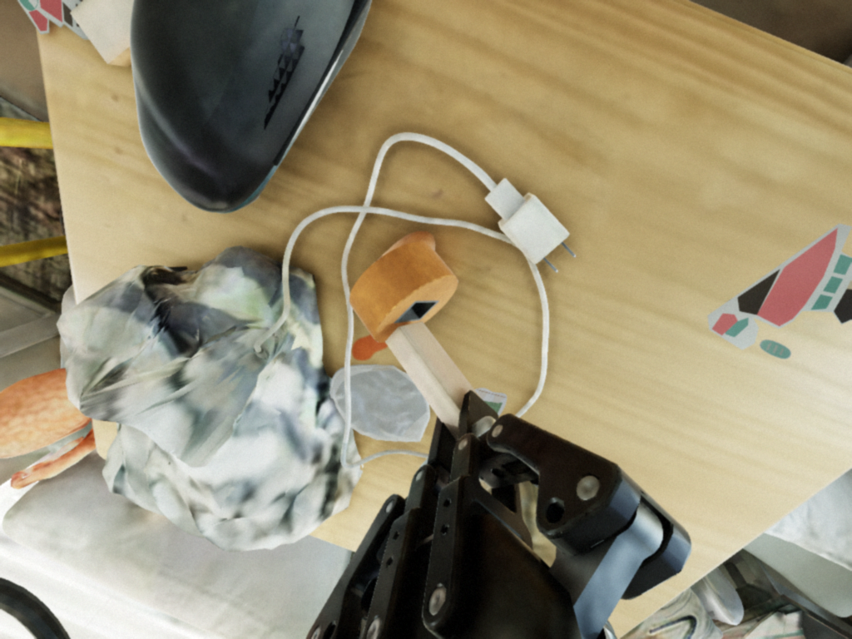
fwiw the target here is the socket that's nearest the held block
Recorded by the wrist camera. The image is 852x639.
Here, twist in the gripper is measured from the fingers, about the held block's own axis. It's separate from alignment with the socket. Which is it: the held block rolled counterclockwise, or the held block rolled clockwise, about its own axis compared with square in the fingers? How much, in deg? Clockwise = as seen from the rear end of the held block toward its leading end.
counterclockwise, 8 deg

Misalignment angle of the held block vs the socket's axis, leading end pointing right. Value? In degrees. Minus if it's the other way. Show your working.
Leading end at (403, 330)
50 mm back along its center line: (456, 402)
If it were straight, that would be at (456, 402)
The difference has a component of 0.4 px right
At about 1.86 px/mm, that's 0.4 / 1.86 = 0.2 mm
Its rear end leans asin(0.2 / 50) = 0° that way
So: 0

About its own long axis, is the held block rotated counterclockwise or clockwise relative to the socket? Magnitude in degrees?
counterclockwise, 6 deg

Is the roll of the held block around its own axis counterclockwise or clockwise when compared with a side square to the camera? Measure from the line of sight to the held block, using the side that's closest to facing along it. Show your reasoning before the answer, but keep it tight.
Across its leading end, its midline runs from (397, 338) to (411, 323)
Square to the camera, that would run from (394, 338) to (413, 323)
So it's rolled about 35° counterclockwise
So: counterclockwise
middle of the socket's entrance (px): (417, 311)
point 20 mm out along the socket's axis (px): (438, 338)
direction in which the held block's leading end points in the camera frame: [-0.59, -0.76, 0.27]
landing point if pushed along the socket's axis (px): (399, 324)
